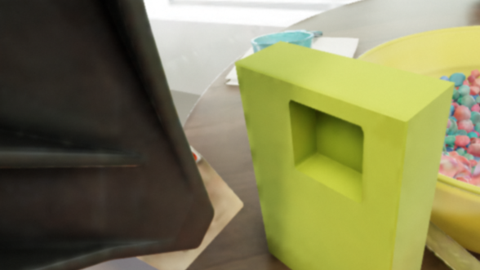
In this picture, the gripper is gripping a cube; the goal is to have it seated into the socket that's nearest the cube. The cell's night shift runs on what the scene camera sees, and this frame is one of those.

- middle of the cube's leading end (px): (198, 157)
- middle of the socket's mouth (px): (324, 151)
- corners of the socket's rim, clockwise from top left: (287, 98), (364, 127), (361, 204), (294, 168)
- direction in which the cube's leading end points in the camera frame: [0.70, -0.69, 0.19]
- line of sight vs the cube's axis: 87 deg
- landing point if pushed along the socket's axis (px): (282, 108)
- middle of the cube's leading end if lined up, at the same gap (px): (243, 210)

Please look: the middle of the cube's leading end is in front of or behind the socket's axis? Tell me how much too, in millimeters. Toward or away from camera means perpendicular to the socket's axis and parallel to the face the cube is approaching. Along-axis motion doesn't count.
7 mm behind

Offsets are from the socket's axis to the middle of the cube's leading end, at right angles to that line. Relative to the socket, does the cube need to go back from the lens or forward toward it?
Forward toward the lens, 7 mm.

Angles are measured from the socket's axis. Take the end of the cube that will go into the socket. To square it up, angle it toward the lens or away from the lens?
Away from the lens

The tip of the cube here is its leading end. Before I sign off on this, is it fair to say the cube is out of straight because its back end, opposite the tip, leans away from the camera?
Yes

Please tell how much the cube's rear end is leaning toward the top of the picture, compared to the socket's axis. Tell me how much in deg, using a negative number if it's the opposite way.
-12

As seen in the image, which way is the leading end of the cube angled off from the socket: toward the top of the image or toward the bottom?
top

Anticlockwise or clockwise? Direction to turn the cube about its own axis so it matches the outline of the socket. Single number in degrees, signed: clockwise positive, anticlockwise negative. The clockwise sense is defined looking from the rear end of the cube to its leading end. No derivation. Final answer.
-5

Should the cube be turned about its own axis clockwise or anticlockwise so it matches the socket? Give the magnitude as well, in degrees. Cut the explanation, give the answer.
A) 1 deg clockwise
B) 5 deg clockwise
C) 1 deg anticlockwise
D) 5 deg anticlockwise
D
